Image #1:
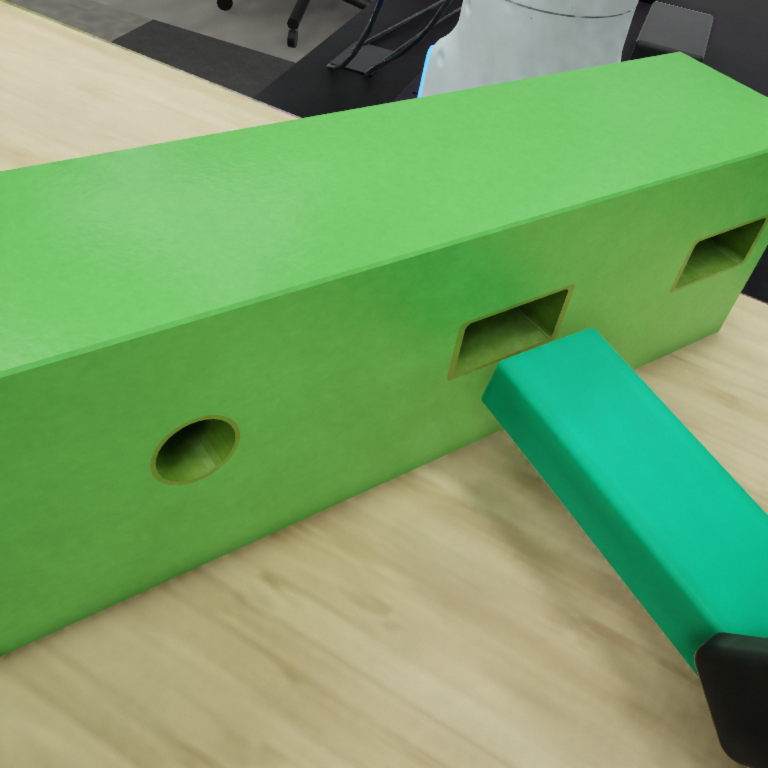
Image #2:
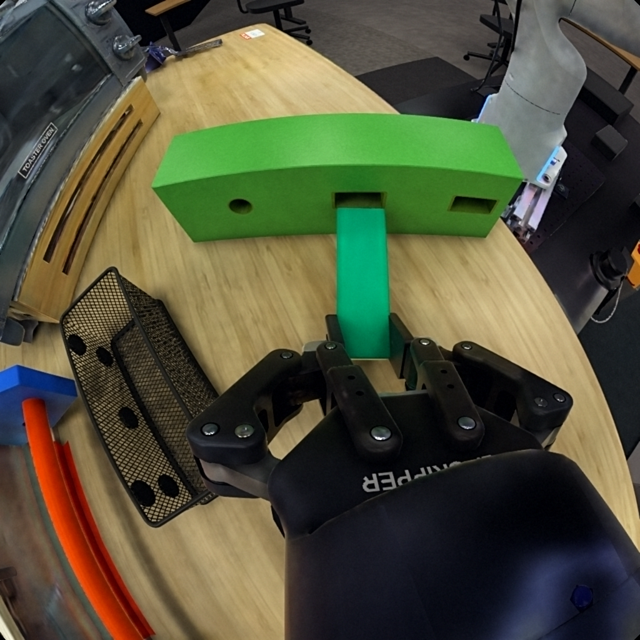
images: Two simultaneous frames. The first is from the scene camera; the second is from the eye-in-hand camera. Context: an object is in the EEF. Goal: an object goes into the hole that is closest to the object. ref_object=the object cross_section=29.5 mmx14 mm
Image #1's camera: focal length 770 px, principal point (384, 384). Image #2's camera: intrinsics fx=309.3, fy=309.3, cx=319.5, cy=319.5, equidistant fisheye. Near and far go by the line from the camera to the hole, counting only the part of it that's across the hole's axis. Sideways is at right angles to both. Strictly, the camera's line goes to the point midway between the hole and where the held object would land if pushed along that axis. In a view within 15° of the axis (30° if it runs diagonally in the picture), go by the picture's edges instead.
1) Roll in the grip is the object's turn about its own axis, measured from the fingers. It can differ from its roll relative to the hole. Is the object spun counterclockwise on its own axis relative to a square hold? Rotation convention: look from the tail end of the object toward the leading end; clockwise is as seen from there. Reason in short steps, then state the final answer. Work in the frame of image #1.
Across its leading end, its midline runs from (487, 380) to (581, 344)
Square in the fingers, that would run from (489, 375) to (578, 348)
So it's rolled about 6° counterclockwise
=> yes
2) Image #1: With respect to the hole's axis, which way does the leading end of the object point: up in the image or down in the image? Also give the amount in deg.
up, 6 degrees
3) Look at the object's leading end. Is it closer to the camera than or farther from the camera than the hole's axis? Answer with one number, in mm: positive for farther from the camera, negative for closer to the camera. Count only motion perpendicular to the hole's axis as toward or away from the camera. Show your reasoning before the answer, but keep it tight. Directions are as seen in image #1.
Image #1: leading end at (536, 361), hole at (511, 331)
Image #2: leading end at (360, 213), hole at (359, 200)
Let g be the gap along the axis, d the offset away from image #1's camera, and s the offset downward in image #1
s ≈ 1.1 mm
In image #1 it looks 8.7 mm out along the axis: 0.87 g + 0.49 d = 8.7
In image #2 it looks 0.2 mm across the axis (right is positive): 0.65 d - 0.76 s = 0.2
Solving: g = 9.1 mm, d = 1.6 mm
=> 1.6
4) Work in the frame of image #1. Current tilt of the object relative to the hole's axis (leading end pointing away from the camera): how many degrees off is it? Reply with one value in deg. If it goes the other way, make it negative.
-5
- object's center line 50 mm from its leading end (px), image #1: (688, 539)
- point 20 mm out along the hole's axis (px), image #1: (569, 386)
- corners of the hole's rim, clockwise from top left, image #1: (466, 324), (569, 287), (551, 338), (452, 376)
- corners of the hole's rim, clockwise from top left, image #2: (334, 192), (384, 192), (382, 208), (335, 208)
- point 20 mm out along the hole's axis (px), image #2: (360, 225)
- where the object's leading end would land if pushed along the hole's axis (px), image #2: (359, 202)
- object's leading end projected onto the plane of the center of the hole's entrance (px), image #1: (511, 337)
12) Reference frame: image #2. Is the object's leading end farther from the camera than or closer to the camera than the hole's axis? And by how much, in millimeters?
farther, 1.9 mm
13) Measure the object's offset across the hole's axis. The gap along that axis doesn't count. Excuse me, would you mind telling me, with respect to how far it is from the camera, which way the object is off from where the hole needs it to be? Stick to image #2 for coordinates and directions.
Too far from the camera
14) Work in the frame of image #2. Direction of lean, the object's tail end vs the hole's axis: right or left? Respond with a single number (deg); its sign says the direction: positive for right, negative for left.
-1
